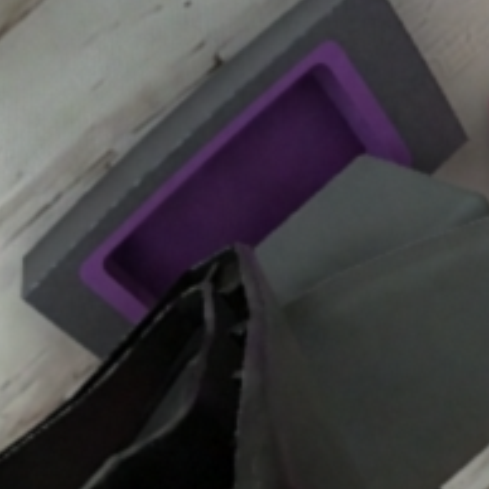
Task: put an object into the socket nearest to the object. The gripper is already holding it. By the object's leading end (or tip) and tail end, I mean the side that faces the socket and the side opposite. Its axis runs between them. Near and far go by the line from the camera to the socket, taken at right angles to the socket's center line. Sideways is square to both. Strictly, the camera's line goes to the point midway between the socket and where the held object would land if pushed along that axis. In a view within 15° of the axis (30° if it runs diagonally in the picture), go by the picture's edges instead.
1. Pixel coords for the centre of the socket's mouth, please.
(256, 211)
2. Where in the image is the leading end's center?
(299, 286)
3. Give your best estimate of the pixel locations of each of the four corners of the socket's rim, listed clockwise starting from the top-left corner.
(97, 265), (322, 57), (398, 168), (199, 352)
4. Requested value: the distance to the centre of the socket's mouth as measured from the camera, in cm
14.7 cm
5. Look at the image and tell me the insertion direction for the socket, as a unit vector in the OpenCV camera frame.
[-0.38, -0.41, 0.83]
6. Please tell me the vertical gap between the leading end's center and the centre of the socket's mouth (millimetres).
6.7 mm
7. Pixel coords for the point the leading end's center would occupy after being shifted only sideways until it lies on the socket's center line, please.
(266, 220)
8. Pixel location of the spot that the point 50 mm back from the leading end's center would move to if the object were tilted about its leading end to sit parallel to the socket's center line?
(402, 397)
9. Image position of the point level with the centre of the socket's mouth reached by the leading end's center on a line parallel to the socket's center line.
(289, 276)
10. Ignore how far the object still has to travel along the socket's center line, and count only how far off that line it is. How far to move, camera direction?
20.9 mm toward the camera.
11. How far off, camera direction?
20.9 mm too far from the camera.
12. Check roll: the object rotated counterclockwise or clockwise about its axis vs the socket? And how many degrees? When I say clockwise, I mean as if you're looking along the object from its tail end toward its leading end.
Clockwise, 2 degrees
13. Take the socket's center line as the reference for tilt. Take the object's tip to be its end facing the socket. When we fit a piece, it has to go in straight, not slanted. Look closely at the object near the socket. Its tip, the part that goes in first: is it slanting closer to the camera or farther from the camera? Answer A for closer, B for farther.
B
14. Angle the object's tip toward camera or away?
toward
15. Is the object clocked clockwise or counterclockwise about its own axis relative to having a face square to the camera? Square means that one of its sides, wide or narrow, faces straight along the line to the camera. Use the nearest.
Clockwise
